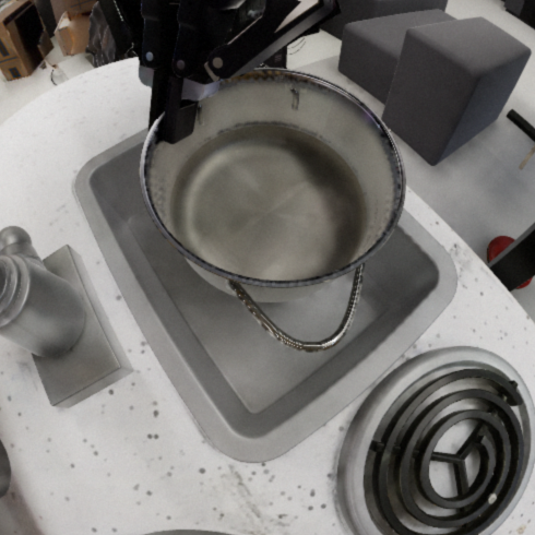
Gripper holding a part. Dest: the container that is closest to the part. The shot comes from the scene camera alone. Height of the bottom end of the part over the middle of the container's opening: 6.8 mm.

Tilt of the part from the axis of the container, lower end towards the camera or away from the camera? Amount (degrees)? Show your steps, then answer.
If it were straight, the part would be seen about 33° from end-on
It's seen about 28° from end-on
Its top leans 33 - 28 = 5° towards the camera, so its lower end points away from the camera
Answer: Away, 5 degrees

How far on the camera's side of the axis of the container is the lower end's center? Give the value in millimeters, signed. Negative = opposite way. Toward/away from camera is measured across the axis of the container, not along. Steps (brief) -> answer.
Lower end at [267, 212], container at [245, 218]
Gap along the axis ≈ 6.8 mm
Pushed straight in, it lands at [267, 217]
Its miss has a component of 0.2 px towards the camera
Scale that way ≈ 1.31 px/mm
Offset = 0.2 / 1.31 = 0.2 mm
Answer: 0.2

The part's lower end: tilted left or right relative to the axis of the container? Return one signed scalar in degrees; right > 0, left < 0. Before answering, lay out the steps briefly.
Lower end at [267, 212]
50 mm back along its center line: [273, 165]
If it were straight, that would be at [268, 157]
The difference has a component of 4.3 px right
At about 1.99 px/mm, that's 4.3 / 1.99 = 2.2 mm
Its top leans asin(2.2 / 50) = 3° that way, so its lower end points left
Answer: -3

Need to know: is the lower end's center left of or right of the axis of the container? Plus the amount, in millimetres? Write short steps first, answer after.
Lower end at [267, 212], container at [245, 218]
Gap along the axis ≈ 6.8 mm
Pushed straight in, it lands at [267, 217]
Its miss has a component of 22.0 px right
Scale that way ≈ 1.54 px/mm
Offset = 22.0 / 1.54 = 14.3 mm
Answer: Right, 14.3 mm

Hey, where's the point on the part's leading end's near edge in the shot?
[270, 293]

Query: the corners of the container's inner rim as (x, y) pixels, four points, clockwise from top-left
[84, 173], [244, 91], [445, 274], [246, 447]

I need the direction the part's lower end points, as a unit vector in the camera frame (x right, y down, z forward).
[0.02, 0.44, 0.90]

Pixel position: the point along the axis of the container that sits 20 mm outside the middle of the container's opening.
[243, 200]
